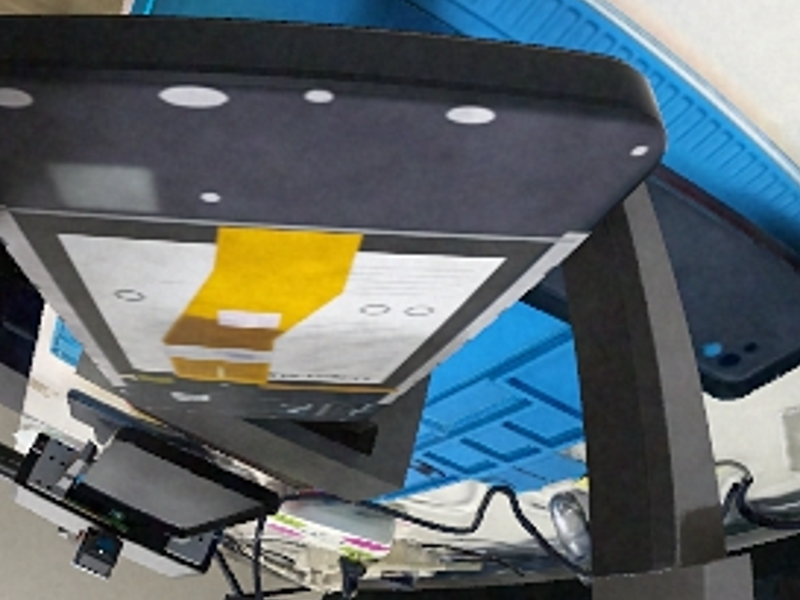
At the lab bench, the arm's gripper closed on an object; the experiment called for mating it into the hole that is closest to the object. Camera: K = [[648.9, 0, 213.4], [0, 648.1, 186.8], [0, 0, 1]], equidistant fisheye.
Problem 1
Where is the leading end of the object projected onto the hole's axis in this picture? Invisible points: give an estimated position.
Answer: [304, 382]

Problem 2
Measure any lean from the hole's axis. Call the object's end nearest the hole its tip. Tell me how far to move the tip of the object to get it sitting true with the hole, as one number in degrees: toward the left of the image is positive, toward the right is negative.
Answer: 17.5°

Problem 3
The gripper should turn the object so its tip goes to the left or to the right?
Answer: So the tip goes to the left.

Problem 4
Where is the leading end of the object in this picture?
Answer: [249, 406]

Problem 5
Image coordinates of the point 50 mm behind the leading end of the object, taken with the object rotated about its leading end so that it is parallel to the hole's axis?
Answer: [317, 356]

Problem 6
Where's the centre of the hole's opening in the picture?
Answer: [281, 398]

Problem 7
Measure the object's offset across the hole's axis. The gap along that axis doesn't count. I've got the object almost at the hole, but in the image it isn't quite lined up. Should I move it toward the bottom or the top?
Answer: top

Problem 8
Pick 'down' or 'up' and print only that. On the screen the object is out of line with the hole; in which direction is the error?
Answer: down

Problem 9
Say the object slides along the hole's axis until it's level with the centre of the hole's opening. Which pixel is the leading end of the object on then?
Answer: [229, 420]

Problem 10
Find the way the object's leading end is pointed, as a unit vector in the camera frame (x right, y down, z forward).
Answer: [0.02, 0.49, 0.87]

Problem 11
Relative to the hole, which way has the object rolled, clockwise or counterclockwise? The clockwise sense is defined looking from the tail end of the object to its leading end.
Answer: counterclockwise

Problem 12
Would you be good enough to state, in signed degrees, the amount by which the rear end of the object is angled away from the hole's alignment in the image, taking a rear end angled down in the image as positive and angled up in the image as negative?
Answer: +4.6°

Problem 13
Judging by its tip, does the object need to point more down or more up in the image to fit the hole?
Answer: down

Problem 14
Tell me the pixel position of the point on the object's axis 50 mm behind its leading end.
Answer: [256, 370]
